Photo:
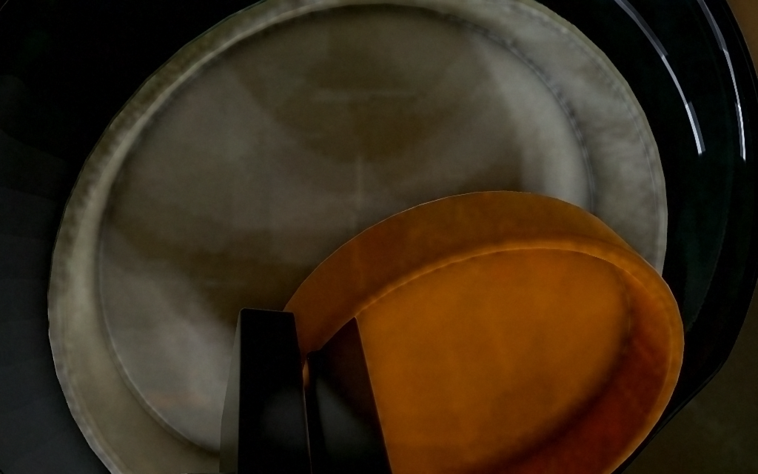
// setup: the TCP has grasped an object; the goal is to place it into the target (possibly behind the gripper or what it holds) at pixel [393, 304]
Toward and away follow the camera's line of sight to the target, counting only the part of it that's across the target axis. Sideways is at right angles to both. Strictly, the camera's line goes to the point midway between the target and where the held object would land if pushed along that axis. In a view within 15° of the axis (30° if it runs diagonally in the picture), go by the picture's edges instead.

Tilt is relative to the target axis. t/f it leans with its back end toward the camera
false
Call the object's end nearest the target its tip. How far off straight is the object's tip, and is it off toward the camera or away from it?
8°, toward the camera
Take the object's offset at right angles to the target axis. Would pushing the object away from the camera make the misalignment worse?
Yes
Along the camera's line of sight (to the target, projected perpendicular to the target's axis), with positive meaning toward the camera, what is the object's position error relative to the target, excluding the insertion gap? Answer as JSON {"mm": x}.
{"mm": -10}
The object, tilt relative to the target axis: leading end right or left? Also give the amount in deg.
Right, 8°
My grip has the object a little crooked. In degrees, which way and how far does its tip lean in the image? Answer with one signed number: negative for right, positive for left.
-8°
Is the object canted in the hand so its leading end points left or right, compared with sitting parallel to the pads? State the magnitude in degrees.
Left, 6°
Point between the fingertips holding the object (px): [287, 372]
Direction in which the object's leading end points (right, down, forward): [-0.23, -0.56, 0.80]
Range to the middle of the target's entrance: 11.5 cm
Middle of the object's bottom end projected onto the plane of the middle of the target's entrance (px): [442, 336]
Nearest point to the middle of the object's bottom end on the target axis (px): [406, 324]
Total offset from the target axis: 11 mm
